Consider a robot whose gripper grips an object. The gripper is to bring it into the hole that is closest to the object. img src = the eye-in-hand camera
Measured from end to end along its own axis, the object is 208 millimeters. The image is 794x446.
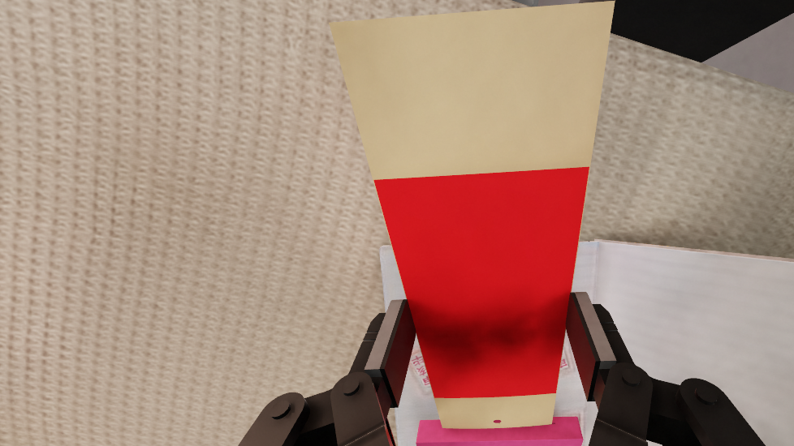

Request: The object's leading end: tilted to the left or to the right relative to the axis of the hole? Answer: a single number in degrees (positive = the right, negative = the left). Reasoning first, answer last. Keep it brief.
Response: Leading end at x=496, y=427
50 mm back along its center line: x=494, y=381
If it were straight, that would be at x=495, y=380
The difference has a component of 1.6 px to the left
At about 1.85 px/mm, that's 1.6 / 1.85 = 0.9 mm
Its tail end leans asin(0.9 / 50) = 1° that way, so its leading end points to the right
Answer: 1
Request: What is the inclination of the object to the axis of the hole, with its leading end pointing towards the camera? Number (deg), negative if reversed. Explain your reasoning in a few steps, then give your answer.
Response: Leading end at x=496, y=427
50 mm back along its center line: x=494, y=381
If it were straight, that would be at x=495, y=380
The difference has a component of 1.2 px nearer to the camera
At about 1.68 px/mm, that's 1.2 / 1.68 = 0.7 mm
Its tail end leans asin(0.7 / 50) = 1° that way, so its leading end points further from the camera
Answer: -1
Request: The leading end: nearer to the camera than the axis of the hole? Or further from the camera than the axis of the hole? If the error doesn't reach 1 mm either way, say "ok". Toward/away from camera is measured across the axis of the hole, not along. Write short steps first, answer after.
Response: Leading end at x=496, y=427, hole at x=500, y=426
Gap along the axis ≈ 2.7 mm
Pushed straight in, it lands at x=496, y=429
Its miss has a component of 3.2 px nearer to the camera
Scale that way ≈ 1.61 px/mm
Offset = 3.2 / 1.61 = 2.0 mm
Answer: nearer
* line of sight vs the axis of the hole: 26°
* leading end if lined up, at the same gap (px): x=500, y=423
